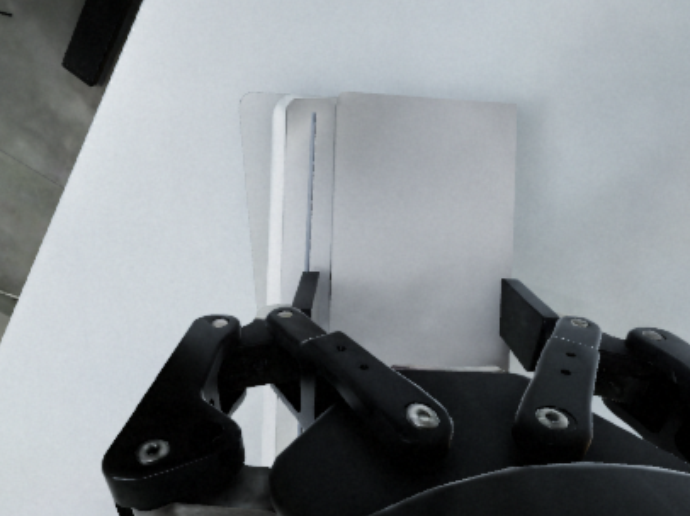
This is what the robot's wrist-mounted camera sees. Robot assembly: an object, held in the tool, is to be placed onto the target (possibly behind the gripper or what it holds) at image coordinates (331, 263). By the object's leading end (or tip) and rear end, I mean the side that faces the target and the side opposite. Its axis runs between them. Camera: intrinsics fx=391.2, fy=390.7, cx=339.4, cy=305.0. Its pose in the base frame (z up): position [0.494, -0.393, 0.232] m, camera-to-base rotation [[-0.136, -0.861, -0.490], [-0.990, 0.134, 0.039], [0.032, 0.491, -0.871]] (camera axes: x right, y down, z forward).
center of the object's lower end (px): [378, 301]
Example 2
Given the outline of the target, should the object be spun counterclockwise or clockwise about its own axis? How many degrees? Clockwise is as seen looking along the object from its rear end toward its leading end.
counterclockwise, 1°
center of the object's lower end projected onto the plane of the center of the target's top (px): [366, 254]
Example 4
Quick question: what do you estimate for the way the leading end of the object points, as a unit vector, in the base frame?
[-0.49, 0.07, -0.87]
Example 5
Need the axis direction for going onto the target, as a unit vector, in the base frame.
[0.00, 0.00, -1.00]
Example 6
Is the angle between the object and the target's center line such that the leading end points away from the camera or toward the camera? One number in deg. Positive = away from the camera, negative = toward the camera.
+29
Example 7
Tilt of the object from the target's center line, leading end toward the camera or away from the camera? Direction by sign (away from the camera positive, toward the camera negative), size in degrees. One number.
+29
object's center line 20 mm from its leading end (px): [384, 300]
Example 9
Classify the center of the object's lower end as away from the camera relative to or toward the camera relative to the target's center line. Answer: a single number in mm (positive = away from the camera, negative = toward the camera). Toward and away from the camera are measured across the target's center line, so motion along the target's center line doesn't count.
-2.5
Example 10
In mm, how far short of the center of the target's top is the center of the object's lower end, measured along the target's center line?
Can't tell exactly at this size: roughly 42 to 66 mm. A closer look would help.
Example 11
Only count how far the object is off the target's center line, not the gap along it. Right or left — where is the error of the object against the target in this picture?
Right
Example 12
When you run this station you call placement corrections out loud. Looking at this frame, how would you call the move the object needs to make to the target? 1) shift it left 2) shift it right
1
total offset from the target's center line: 21.5 mm
